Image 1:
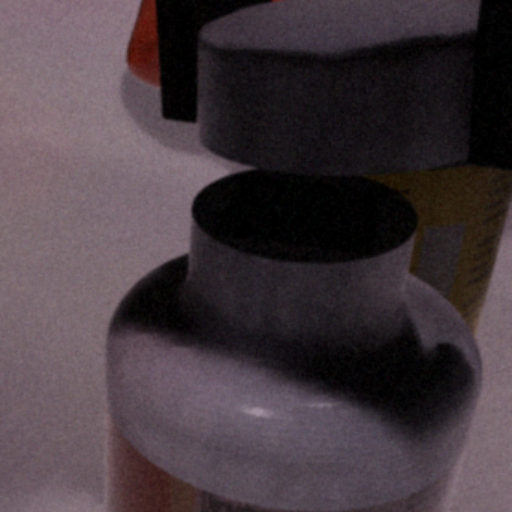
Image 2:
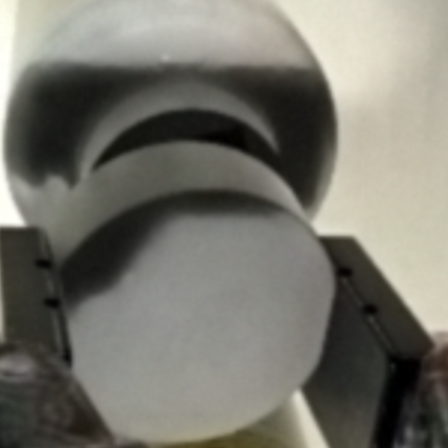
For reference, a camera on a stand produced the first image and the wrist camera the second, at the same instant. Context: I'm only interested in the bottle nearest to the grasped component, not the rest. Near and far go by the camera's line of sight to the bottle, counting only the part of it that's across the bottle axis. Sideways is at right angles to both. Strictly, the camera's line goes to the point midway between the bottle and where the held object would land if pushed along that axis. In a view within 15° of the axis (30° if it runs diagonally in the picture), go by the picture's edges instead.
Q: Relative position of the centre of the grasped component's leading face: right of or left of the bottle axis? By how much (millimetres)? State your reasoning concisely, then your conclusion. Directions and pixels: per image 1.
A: Leading end at (342, 126), bottle at (301, 210)
Gap along the axis ≈ 11.9 mm
Pushed straight on, it lands at (331, 203)
Its miss has a component of 29.4 px right
Scale that way ≈ 7.34 px/mm
Offset = 29.4 / 7.34 = 4.0 mm
Answer: Right, 4.0 mm
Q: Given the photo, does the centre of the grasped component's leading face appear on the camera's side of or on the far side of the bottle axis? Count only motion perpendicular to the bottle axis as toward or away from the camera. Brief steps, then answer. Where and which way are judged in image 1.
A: Image 1: leading end at (342, 126), bottle at (301, 210)
Image 2: leading end at (173, 270), bottle at (187, 207)
Let g be the gap along the axis, d the offset away from image 1's camera, and s the offset to the right in image 1
s ≈ 4.0 mm
In image 1 it looks 12.0 mm out along the axis: 0.89 g + 0.45 d - 0.01 s = 12.0
In image 2 it looks 8.0 mm out along the axis: 0.42 g + 0.9 d + 0.06 s = 8.0
Solving: g = 12.0 mm, d = 3.0 mm
Answer: Far side
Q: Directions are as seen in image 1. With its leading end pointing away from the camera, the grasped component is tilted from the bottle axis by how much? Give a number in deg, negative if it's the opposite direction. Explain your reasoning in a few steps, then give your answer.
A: If it were straight, the grasped component would be seen about 68° from end-on
It's seen about 72° from end-on
Its back end leans 72 - 68 = 4° away from the camera, so its leading end points towards the camera
Answer: -4
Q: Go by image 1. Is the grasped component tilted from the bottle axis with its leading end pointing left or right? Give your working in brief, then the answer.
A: Leading end at (342, 126)
10 mm back along its center line: (348, 54)
If it were straight, that would be at (353, 56)
The difference has a component of 5.1 px left
At about 8.03 px/mm, that's 5.1 / 8.03 = 0.6 mm
Its back end leans asin(0.6 / 10) = 3° that way, so its leading end points right
Answer: Right
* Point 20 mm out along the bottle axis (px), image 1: (318, 76)
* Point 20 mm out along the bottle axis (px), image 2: (202, 269)
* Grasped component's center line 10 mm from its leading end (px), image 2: (186, 307)
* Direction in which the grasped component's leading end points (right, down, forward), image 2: [-0.03, -0.33, 0.94]
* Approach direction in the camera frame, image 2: [0.06, -0.28, 0.96]
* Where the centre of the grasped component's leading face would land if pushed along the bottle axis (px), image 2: (166, 233)
